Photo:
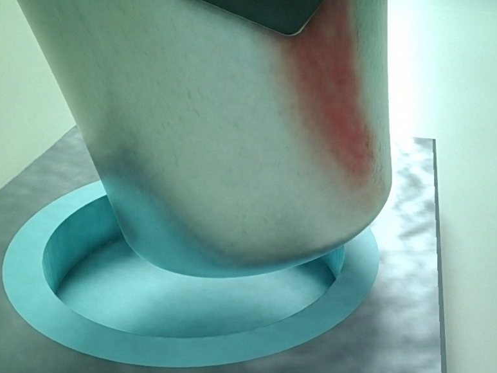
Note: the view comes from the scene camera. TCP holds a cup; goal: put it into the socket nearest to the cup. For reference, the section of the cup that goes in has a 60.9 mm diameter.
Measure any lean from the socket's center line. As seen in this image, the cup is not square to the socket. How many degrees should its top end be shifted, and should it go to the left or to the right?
12 degrees, to the right

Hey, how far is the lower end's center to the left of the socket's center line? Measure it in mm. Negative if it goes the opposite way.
-14

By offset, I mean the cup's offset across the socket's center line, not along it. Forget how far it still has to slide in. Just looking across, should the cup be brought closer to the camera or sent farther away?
closer

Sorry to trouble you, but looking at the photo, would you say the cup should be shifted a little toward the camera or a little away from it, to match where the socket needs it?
toward

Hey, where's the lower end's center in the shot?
(260, 207)

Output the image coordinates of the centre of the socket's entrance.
(198, 242)

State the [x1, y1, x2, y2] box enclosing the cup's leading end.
[134, 151, 386, 284]

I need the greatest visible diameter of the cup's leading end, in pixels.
258 px

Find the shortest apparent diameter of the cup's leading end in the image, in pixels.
123 px

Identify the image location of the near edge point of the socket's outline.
(192, 338)

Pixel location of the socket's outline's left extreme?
(45, 244)

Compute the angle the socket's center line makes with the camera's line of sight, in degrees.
58 degrees

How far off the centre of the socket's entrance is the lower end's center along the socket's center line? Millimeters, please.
7 mm

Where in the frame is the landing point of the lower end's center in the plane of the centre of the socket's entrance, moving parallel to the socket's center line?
(259, 235)

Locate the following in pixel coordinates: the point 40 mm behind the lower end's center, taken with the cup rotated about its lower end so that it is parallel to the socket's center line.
(262, 27)

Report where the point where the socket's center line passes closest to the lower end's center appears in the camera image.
(196, 213)
